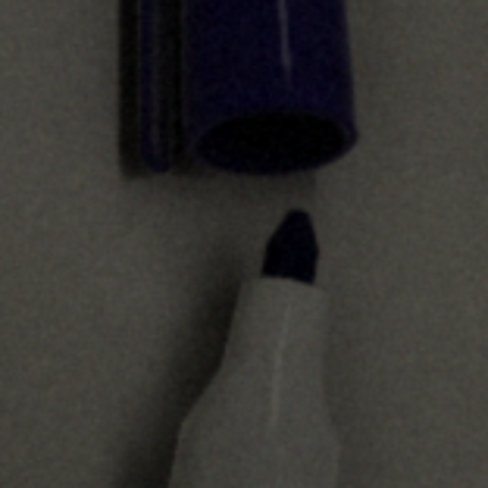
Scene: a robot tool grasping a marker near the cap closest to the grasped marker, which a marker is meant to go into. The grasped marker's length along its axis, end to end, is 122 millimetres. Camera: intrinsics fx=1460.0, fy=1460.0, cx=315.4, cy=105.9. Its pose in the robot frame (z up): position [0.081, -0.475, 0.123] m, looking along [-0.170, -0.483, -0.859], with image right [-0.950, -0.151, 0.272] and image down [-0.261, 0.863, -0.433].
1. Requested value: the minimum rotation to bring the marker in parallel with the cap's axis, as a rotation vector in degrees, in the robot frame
[2, 1, 12]

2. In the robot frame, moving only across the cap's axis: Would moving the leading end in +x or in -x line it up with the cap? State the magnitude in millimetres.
0.4 mm +x

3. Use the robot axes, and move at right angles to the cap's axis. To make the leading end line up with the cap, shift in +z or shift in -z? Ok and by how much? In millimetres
5.8 mm -z

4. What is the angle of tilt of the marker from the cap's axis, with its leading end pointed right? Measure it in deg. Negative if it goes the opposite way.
12.5

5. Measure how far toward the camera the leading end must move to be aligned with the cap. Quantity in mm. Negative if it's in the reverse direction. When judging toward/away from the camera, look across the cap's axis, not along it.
-5.4

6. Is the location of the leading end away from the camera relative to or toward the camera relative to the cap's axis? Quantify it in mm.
5.4 mm toward

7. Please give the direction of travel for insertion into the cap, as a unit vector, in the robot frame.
[0.23, -0.97, 0.00]

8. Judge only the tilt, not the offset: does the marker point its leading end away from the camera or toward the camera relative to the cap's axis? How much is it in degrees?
1.5° away

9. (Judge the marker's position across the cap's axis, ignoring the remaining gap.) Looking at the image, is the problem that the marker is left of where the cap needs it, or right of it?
It's right of it.
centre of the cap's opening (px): (271, 143)
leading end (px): (299, 209)
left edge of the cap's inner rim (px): (197, 148)
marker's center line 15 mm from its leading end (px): (270, 382)
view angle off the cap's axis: 65.9°
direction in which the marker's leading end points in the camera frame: [0.15, -0.88, 0.45]
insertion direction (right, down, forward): [-0.07, -0.90, 0.43]
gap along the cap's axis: 8.6 mm
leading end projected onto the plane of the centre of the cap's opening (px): (293, 116)
